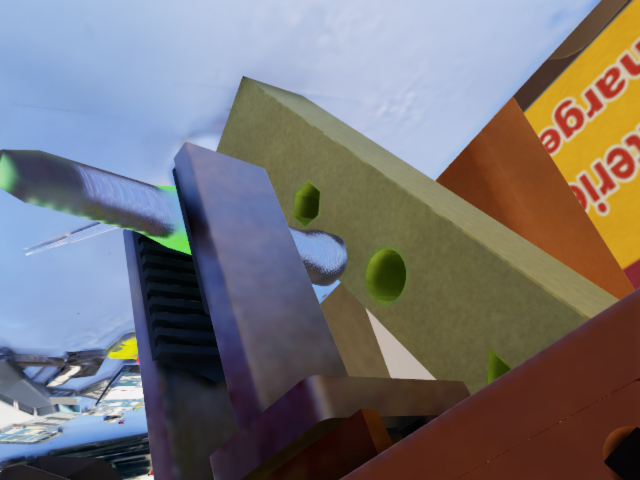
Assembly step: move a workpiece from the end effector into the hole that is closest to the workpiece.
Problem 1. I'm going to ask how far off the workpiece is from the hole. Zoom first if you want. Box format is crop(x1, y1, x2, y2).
crop(280, 170, 440, 330)
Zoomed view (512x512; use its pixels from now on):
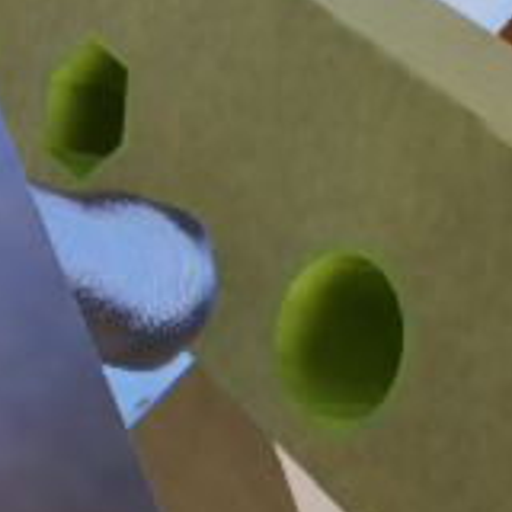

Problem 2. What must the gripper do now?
Swing the workpiece's back end 8° down in the image, pivoting on its leading end. Move the workpiece 2.9 mm down in the image. Then guide it straight in.

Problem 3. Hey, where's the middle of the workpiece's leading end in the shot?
(175, 295)

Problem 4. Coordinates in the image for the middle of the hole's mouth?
(337, 338)

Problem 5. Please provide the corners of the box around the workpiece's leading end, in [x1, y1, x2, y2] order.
[127, 226, 225, 365]

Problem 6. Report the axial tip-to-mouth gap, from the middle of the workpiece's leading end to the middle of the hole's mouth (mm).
23.3 mm

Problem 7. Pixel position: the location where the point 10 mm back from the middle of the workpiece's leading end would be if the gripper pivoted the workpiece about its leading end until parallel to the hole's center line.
(92, 287)

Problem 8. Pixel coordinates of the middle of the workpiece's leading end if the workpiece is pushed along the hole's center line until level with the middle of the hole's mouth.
(344, 310)
